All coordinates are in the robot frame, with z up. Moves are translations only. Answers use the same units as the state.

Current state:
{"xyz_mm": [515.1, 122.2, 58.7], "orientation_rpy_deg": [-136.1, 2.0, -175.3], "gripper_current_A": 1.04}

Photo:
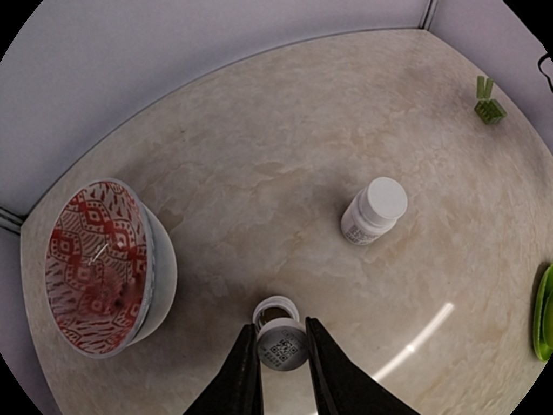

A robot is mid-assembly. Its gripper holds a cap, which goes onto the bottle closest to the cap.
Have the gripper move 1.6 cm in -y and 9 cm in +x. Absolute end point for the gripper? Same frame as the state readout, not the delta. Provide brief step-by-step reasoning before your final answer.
Now at [515.1, 122.2, 58.7]
Move by [90.0, -16.0, 0.0]
x: 515.1 + 90.0 = 605.1
y: 122.2 - 16.0 = 106.2
z: 58.7 + 0.0 = 58.7
Final answer: [605.1, 106.2, 58.7]

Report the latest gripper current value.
1.04 A
